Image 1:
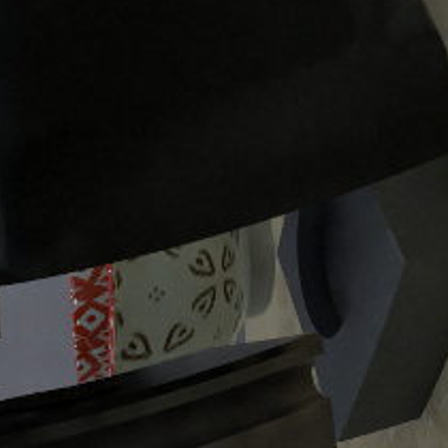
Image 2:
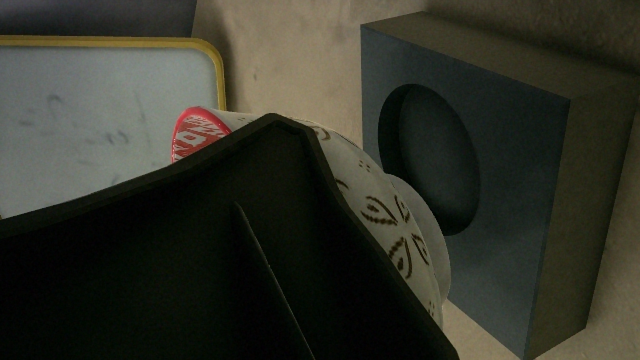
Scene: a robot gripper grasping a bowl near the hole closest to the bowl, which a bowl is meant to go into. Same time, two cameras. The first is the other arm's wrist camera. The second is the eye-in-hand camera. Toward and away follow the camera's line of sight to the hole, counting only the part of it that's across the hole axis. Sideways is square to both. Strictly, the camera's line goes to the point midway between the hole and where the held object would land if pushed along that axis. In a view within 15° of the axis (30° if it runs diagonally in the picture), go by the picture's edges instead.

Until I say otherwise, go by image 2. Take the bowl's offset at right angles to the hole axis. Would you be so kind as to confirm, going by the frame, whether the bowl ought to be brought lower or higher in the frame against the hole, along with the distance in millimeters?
Higher, 24 mm
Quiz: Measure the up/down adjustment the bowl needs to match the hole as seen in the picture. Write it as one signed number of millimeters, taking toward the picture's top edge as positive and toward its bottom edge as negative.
+24 mm
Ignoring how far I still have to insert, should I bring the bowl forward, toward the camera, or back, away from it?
I should bring it back.
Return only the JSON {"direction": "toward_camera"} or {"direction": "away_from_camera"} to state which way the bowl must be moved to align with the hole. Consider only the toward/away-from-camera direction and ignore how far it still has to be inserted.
{"direction": "away_from_camera"}
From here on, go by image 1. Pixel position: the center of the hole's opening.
(321, 260)
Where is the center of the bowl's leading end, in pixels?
(257, 248)
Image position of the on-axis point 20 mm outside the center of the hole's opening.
(269, 273)
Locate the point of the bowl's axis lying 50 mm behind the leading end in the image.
(112, 276)
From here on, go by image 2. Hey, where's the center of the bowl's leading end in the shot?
(403, 242)
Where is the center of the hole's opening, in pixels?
(423, 161)
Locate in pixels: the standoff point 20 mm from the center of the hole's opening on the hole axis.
(381, 176)
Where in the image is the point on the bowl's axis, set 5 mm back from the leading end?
(391, 247)
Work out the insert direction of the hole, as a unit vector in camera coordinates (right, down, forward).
[0.86, -0.29, 0.42]
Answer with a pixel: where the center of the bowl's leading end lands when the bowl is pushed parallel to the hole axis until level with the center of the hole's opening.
(472, 213)
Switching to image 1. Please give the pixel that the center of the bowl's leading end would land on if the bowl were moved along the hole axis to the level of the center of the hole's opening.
(341, 227)
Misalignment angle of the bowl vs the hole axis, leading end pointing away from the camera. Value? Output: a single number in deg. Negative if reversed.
-1
